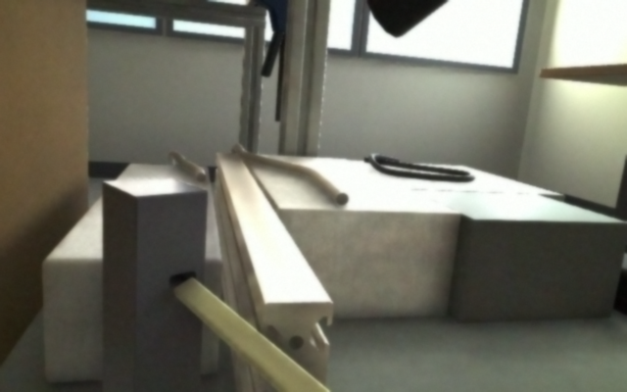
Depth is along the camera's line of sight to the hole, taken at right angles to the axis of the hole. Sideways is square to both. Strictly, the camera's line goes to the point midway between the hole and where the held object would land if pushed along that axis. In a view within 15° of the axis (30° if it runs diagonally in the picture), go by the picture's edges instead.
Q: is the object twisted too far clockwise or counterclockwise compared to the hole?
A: counterclockwise
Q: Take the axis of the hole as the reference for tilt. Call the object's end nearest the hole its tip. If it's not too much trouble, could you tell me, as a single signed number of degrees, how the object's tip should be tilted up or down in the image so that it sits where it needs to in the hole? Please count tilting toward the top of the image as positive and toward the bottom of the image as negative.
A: -5°
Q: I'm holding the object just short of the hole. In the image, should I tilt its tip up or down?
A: Down
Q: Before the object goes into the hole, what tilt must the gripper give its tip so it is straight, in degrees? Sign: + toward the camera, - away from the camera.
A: -4°
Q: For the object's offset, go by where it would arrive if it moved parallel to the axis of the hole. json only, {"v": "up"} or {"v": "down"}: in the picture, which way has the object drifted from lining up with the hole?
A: {"v": "down"}
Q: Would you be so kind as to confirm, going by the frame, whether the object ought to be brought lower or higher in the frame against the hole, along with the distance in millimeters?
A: Higher, 1.1 mm
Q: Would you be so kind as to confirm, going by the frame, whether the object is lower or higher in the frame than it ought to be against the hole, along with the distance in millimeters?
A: Lower, 1.1 mm
